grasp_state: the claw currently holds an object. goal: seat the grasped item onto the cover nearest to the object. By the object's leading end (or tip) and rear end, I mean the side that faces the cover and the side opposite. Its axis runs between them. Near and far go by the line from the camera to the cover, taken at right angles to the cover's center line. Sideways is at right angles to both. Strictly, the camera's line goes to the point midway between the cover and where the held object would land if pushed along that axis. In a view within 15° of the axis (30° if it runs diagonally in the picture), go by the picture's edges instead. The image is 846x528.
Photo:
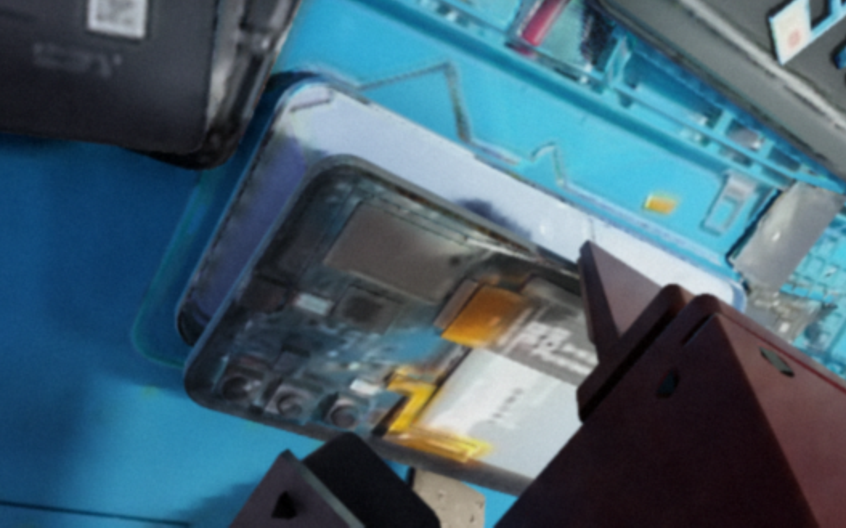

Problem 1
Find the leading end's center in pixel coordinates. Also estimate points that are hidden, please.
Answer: [524, 375]

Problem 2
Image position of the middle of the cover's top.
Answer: [503, 313]

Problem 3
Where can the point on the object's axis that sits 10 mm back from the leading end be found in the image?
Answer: [534, 402]

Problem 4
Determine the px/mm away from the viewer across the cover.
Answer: 2.8

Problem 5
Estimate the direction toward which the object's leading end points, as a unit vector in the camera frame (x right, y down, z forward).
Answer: [-0.22, -0.52, 0.82]

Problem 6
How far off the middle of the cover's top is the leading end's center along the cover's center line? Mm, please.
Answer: 19.3 mm

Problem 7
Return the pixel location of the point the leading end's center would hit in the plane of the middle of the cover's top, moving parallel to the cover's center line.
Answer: [499, 337]

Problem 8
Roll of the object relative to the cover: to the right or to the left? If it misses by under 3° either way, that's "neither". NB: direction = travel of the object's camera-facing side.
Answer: neither

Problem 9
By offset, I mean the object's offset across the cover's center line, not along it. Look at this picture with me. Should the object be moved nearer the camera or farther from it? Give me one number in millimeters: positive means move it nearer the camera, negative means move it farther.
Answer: +6.2 mm

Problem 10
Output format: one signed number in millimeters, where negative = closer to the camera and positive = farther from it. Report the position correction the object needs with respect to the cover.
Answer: -6.2

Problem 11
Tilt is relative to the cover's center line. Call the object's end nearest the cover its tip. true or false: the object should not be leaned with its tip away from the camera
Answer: false
